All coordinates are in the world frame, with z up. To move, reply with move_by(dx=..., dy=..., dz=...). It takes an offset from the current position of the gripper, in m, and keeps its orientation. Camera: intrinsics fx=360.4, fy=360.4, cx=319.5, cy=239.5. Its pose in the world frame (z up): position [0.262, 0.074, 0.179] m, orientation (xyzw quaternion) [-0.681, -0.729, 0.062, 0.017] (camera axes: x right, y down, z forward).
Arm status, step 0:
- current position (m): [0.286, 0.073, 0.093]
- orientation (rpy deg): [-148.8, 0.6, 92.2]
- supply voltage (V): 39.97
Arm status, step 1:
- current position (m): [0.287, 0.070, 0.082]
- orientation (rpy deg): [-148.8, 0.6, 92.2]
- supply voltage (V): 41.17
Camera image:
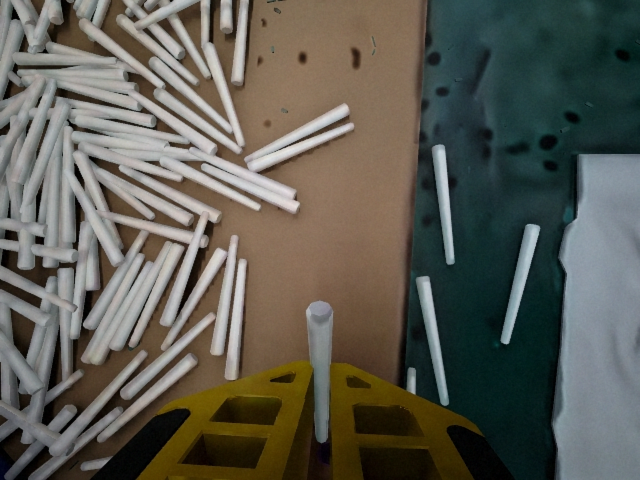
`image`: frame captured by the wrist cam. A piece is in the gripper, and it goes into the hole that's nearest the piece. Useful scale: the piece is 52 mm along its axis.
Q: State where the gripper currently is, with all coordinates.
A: [0.287, 0.070, 0.082]
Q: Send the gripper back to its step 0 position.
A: move_by(dx=-0.001, dy=0.003, dz=0.011)
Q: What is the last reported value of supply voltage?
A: 41.17 V
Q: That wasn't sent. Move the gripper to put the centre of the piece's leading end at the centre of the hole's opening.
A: move_by(dx=0.003, dy=0.002, dz=0.002)
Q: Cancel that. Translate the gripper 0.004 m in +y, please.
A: move_by(dx=0.000, dy=0.004, dz=0.000)
